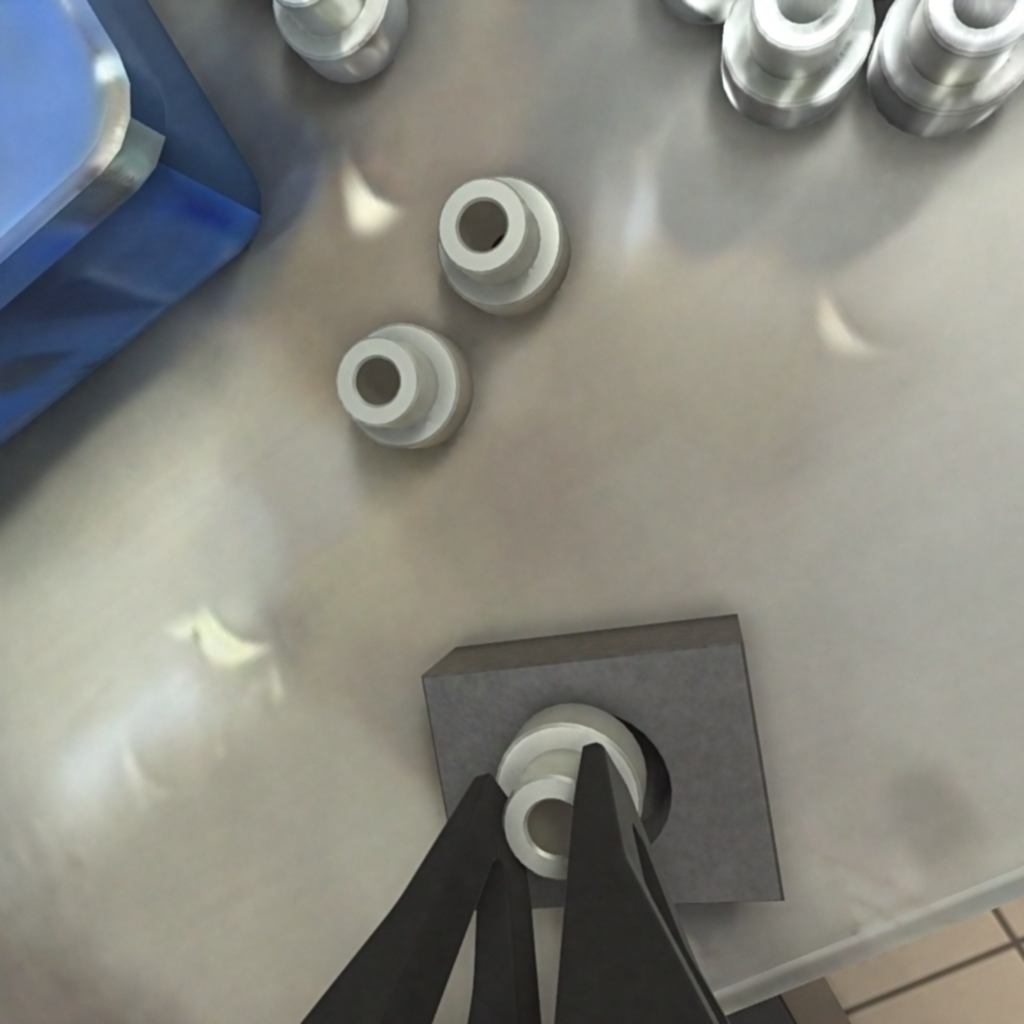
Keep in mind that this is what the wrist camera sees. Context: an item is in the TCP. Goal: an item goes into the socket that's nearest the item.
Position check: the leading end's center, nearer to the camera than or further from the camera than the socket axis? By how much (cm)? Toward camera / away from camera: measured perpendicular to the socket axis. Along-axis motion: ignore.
Nearer, 0.3 cm
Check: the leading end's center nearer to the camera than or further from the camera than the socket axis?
Nearer
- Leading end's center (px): (576, 771)
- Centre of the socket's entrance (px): (590, 787)
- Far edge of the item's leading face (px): (555, 832)
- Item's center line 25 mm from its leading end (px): (555, 826)
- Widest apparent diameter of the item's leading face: 142 px
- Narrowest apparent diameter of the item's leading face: 128 px
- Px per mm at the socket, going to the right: 4.8
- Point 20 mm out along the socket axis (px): (576, 832)
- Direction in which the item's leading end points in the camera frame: [0.23, -0.08, 0.97]
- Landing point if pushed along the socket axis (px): (577, 767)
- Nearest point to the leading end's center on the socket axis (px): (589, 791)
